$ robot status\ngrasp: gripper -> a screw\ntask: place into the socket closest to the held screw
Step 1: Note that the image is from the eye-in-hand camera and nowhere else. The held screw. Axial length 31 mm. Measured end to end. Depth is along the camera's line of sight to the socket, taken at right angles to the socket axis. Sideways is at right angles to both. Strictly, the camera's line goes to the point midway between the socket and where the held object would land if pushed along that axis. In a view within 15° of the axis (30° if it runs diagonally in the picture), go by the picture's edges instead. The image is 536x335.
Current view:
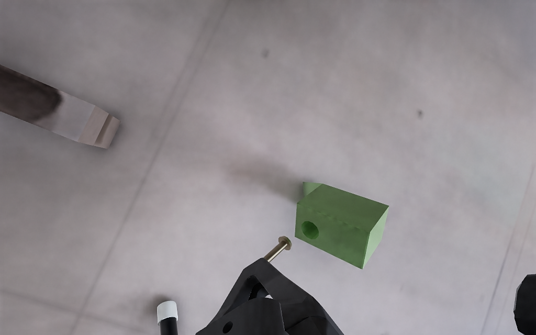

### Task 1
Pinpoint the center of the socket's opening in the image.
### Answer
[309, 230]

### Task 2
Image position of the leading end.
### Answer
[287, 240]

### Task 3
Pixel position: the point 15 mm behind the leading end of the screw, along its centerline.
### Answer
[271, 255]

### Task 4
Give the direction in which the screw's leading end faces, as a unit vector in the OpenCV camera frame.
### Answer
[0.67, -0.41, 0.62]

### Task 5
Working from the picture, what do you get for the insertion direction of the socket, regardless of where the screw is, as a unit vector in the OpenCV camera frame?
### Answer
[0.62, -0.32, 0.72]

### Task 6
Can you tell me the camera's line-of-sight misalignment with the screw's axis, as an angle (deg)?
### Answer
57 degrees

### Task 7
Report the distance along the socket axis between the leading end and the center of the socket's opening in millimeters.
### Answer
13 mm

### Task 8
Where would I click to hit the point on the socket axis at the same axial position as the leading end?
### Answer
[299, 240]

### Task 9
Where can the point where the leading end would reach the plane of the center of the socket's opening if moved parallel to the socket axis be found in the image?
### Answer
[298, 231]

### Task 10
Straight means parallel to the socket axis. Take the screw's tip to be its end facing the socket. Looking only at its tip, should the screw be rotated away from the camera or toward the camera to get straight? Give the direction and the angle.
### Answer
Away from the camera, 8°

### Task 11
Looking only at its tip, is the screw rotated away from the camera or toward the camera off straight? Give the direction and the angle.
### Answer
Toward the camera, 8°

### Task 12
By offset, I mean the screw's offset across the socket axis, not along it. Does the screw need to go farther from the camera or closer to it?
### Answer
Closer to the camera, by 9 mm.

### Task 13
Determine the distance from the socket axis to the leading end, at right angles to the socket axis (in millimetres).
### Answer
10 mm
